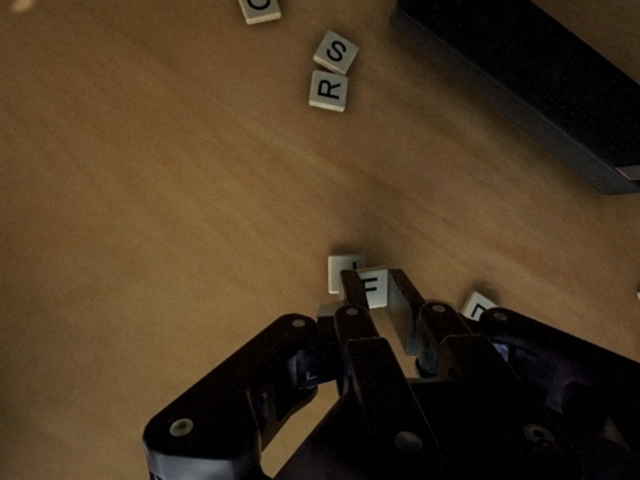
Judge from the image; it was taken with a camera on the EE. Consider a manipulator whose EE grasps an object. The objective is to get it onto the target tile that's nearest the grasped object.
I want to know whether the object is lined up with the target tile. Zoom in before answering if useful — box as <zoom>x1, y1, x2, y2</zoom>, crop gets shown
<zoom>310, 200, 450, 340</zoom>
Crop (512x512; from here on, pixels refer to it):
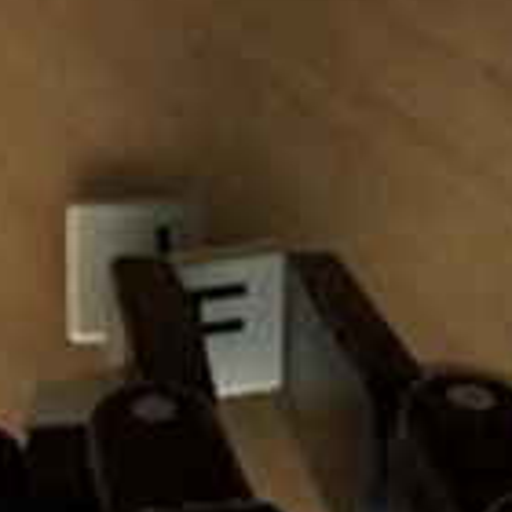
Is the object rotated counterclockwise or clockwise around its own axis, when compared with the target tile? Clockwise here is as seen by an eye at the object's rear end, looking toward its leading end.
counterclockwise
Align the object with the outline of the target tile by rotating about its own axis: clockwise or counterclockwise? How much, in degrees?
clockwise, 9°
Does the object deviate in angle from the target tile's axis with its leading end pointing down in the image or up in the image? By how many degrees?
up, 20°
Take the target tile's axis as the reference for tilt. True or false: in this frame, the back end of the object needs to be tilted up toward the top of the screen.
True
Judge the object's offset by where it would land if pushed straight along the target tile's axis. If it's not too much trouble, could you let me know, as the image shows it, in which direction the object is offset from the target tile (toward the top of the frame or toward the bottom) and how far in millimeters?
Toward the bottom of the frame, 7 mm
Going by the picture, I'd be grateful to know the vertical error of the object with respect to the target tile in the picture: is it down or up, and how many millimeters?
Down, 7 mm
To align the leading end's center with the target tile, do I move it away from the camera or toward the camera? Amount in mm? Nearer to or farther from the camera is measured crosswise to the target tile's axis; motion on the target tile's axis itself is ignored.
toward, 7 mm
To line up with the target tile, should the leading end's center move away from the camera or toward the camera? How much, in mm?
toward, 7 mm
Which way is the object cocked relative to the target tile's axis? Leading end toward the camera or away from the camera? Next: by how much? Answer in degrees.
away, 9°
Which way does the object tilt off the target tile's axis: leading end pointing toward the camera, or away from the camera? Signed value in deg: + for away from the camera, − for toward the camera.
9
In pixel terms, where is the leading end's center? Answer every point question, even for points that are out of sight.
[214, 316]
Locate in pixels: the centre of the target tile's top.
[141, 268]
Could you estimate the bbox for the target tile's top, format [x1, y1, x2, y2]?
[69, 197, 211, 342]
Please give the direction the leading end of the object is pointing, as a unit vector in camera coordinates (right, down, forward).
[-0.06, -0.23, 0.97]
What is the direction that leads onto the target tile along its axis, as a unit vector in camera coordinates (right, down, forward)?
[-0.19, 0.13, 0.97]
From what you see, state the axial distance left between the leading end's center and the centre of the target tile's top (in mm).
7 mm
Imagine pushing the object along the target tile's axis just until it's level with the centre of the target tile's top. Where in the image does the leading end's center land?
[197, 317]
